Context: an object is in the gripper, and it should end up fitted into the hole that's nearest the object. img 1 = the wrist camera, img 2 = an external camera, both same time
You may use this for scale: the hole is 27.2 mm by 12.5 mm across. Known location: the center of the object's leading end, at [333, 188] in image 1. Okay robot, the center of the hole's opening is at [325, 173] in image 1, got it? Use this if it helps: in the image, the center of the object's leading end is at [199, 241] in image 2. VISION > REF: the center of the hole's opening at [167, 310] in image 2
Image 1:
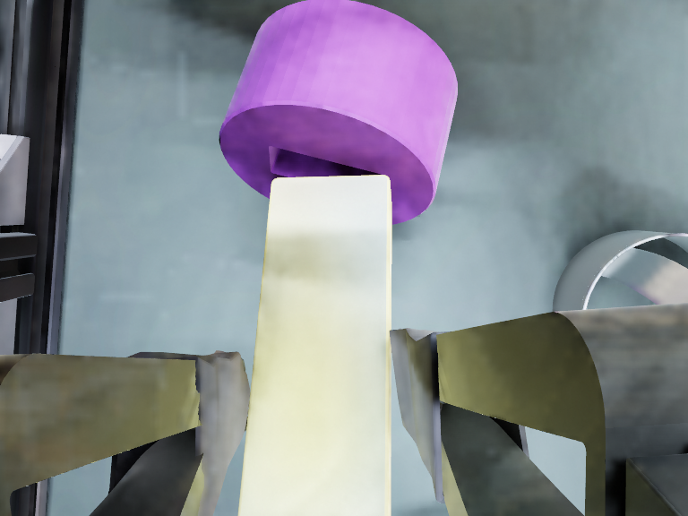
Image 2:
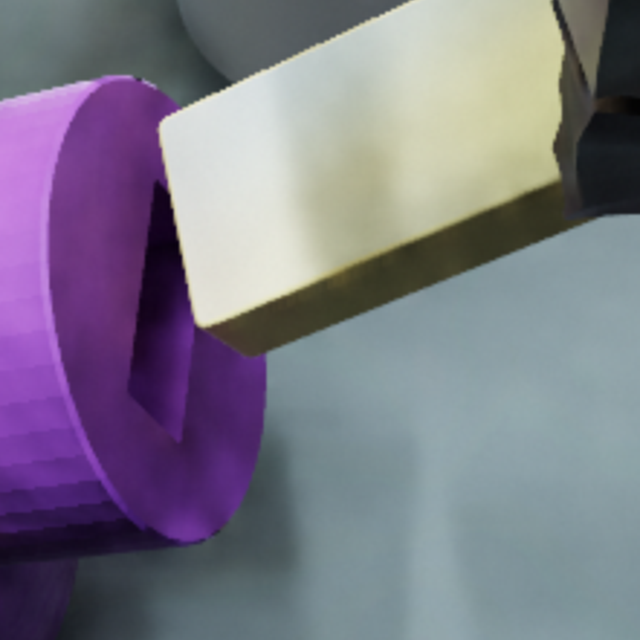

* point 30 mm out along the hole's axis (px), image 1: [290, 290]
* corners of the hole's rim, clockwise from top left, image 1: [268, 145], [384, 175], [378, 200], [270, 172]
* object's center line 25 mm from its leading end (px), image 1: [327, 293]
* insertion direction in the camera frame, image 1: [0.24, -0.89, 0.37]
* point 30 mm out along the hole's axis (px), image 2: [424, 267]
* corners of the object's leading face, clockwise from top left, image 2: [154, 120], [203, 159], [244, 363], [194, 331]
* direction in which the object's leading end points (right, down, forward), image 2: [-0.85, 0.32, 0.41]
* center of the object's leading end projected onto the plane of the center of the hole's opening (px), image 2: [141, 252]
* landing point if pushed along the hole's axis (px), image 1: [340, 162]
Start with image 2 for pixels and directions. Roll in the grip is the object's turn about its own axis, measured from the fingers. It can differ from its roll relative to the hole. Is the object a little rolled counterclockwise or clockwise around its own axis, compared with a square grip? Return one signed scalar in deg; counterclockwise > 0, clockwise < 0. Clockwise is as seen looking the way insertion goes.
5
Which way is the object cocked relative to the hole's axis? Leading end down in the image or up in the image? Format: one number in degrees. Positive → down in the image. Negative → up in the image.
12
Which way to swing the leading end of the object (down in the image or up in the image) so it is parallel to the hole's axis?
up
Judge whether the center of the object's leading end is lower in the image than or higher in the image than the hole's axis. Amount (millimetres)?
6.7 mm higher
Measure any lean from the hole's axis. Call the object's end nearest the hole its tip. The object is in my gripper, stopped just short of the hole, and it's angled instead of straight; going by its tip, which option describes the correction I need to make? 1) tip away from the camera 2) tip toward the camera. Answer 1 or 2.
1
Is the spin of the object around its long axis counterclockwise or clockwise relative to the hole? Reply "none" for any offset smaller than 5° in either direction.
counterclockwise
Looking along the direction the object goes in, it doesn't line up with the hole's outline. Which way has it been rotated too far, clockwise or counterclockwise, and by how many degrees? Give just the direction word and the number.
counterclockwise 10
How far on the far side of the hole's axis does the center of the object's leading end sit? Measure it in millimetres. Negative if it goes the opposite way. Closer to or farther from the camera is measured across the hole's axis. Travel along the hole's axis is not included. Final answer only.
-3.8
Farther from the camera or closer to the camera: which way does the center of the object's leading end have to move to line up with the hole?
farther
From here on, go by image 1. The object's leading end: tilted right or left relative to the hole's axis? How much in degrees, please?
11° left
